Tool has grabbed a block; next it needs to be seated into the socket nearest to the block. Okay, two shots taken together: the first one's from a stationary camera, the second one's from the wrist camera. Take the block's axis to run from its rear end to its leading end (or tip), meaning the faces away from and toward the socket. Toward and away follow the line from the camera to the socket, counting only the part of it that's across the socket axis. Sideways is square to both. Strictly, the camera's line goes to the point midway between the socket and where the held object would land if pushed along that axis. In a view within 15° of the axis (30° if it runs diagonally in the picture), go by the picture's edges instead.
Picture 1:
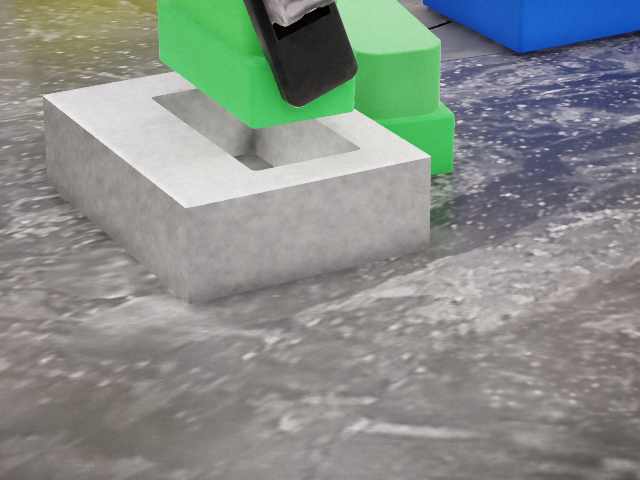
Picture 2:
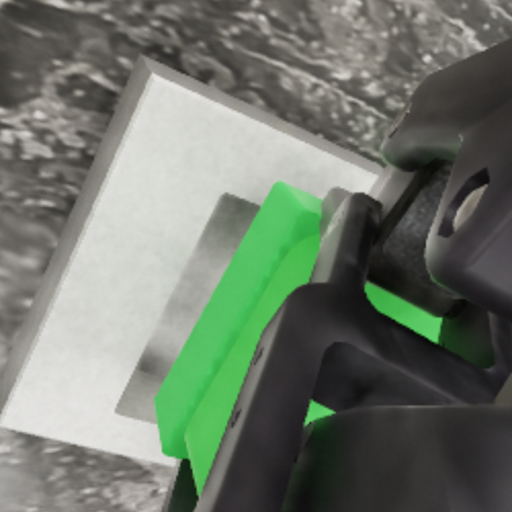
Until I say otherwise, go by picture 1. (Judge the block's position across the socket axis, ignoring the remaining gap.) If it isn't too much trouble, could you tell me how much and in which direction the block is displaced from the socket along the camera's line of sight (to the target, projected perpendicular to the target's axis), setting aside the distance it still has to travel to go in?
10.7 mm away from the camera
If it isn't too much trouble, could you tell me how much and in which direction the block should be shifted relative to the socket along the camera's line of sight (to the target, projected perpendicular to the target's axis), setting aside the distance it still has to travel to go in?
10.7 mm toward the camera
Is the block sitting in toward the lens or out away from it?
out
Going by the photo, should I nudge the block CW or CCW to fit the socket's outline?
Nudge it 2° CCW.
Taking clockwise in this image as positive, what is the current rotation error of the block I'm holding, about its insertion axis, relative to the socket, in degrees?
+2°
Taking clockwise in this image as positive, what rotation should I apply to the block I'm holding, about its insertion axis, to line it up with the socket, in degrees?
-2°
